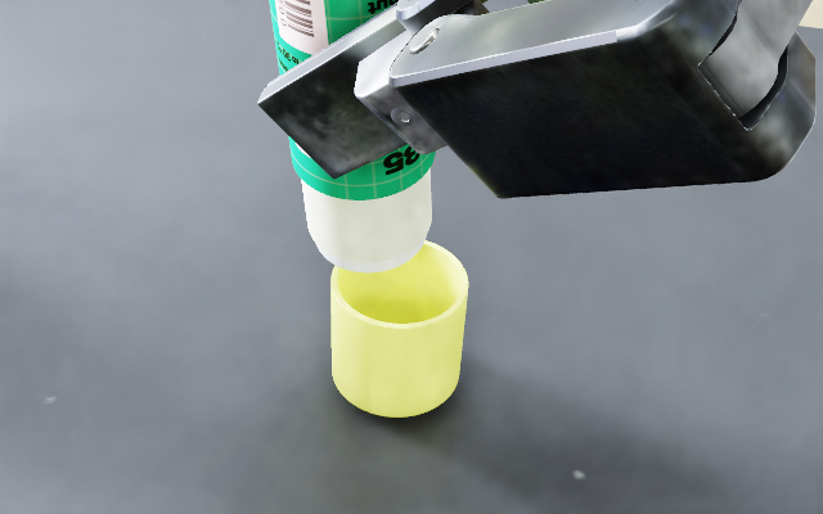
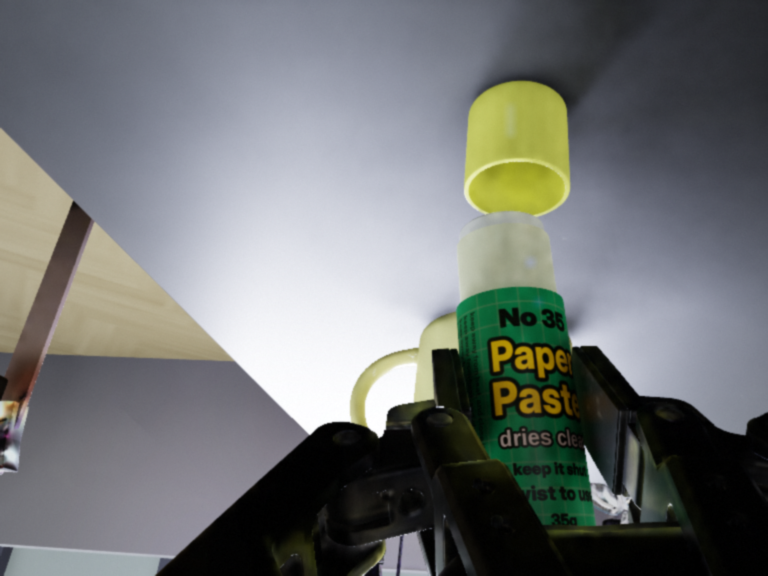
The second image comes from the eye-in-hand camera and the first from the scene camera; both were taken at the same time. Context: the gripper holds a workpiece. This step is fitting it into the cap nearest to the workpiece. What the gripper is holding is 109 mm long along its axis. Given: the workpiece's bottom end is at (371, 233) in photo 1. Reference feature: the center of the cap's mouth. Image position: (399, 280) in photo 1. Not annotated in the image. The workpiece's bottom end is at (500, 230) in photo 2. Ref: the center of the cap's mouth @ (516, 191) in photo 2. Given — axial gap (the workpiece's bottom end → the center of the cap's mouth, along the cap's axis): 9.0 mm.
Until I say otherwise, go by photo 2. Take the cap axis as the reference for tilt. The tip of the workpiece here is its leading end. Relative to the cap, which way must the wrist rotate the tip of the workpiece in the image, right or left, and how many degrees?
Right, 6 degrees
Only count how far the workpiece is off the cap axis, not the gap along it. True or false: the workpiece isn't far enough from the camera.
False
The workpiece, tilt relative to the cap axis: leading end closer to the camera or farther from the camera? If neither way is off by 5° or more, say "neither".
neither
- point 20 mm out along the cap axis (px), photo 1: (402, 210)
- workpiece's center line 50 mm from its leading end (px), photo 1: (355, 51)
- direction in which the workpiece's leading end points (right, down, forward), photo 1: [0.04, 0.68, 0.73]
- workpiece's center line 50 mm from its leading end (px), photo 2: (518, 396)
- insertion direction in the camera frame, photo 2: [0.10, -0.89, 0.44]
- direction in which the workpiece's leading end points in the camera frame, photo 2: [-0.02, -0.92, 0.40]
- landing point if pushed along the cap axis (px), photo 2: (501, 205)
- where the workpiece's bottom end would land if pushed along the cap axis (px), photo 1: (370, 263)
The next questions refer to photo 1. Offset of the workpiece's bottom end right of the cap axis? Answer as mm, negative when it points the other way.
-7
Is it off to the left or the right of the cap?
left
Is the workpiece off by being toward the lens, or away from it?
Away from the lens, 5 mm.
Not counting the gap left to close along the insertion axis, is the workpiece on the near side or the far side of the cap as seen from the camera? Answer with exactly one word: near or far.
far
